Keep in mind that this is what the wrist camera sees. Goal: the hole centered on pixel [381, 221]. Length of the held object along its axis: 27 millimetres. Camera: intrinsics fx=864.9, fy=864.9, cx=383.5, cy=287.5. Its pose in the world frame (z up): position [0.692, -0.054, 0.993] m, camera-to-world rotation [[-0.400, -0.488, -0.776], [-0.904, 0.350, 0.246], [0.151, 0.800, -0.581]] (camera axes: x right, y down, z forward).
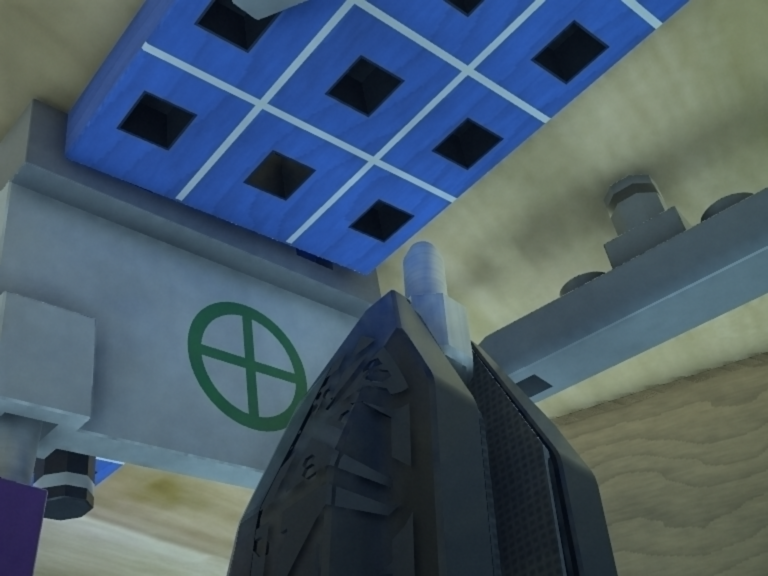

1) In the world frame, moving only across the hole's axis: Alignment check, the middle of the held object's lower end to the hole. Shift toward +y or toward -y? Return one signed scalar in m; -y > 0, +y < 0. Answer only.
-0.0077

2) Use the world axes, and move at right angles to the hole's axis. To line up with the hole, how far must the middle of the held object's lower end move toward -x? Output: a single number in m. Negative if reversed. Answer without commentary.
0.0065

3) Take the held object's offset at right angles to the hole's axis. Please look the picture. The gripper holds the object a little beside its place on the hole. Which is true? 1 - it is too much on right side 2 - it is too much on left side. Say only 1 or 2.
1

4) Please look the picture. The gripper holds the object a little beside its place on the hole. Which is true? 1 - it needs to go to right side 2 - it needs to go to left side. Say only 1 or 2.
2

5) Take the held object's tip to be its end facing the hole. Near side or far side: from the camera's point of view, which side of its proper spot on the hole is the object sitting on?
Near side

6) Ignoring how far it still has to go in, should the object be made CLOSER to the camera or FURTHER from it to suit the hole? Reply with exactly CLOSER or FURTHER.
FURTHER
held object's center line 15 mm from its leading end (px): (428, 316)

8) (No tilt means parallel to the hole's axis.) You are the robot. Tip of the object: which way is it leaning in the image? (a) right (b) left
a

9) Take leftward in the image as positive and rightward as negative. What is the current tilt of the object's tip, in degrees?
-5°
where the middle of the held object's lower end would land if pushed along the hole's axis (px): (406, 183)

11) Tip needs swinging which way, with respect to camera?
Toward the camera.

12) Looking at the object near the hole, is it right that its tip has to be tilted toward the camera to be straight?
Yes
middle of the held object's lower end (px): (422, 250)
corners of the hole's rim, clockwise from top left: (350, 226), (378, 200), (412, 216), (383, 240)

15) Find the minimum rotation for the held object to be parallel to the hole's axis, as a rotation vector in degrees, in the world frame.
[2, -13, 0]
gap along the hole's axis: 0.0146 m

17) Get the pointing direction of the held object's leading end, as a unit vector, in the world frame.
[-0.22, -0.03, -0.97]

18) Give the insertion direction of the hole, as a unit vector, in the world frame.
[0.00, 0.00, -1.00]
